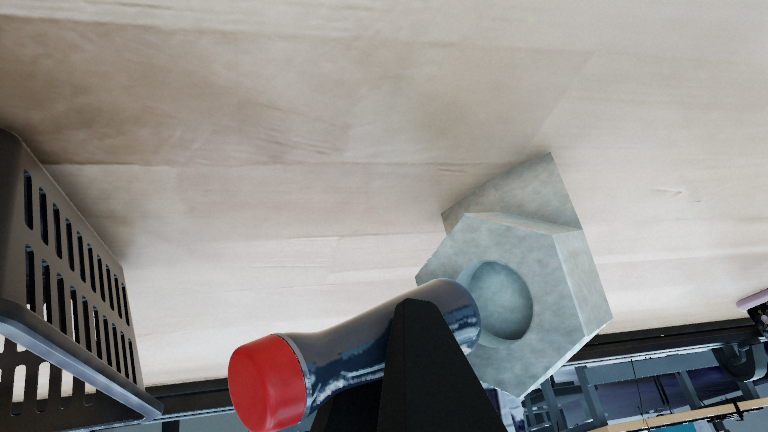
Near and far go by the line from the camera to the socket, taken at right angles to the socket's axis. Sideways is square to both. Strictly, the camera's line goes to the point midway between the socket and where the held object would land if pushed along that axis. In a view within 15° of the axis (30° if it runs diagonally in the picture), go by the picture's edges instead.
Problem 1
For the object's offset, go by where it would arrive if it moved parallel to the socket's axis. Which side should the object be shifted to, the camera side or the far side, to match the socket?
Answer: The camera side, 8 mm.

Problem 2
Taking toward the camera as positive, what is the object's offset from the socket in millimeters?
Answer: -8 mm

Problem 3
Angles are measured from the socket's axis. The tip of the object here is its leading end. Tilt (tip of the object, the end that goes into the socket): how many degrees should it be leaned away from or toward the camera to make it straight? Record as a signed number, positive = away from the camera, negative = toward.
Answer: 10°
